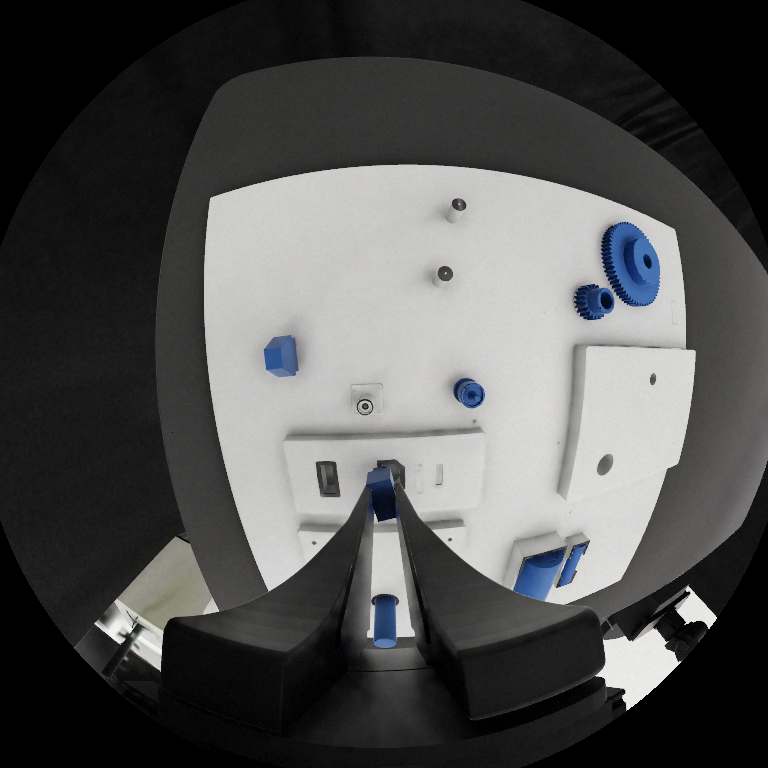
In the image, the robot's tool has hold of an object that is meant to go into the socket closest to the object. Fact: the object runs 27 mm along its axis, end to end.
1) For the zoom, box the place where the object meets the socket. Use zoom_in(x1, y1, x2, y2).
zoom_in(340, 440, 440, 540)
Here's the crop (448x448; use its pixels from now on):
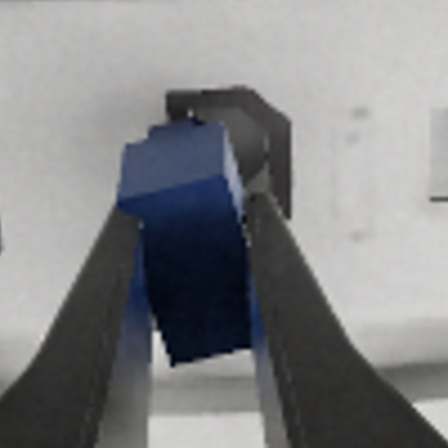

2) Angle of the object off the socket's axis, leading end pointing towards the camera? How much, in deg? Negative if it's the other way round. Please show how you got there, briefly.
If it were straight, the object would be seen about 29° from end-on
It's seen about 22° from end-on
Its back end leans 29 - 22 = 7° towards the camera, so its leading end points away from the camera
So: -7

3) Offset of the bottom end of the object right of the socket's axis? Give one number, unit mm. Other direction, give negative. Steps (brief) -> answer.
Leading end at x=196, y=179, socket at x=230, y=172
Gap along the axis ≈ 2.0 mm
Pushed straight in, it lands at x=196, y=171
Its miss has a component of 34.0 px left
Scale that way ≈ 7.86 px/mm
Offset = 34.0 / 7.86 = 4.3 mm
So: -4.3
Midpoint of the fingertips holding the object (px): x=188, y=213
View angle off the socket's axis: 29°
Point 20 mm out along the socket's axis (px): x=233, y=255
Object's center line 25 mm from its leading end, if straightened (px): x=194, y=288
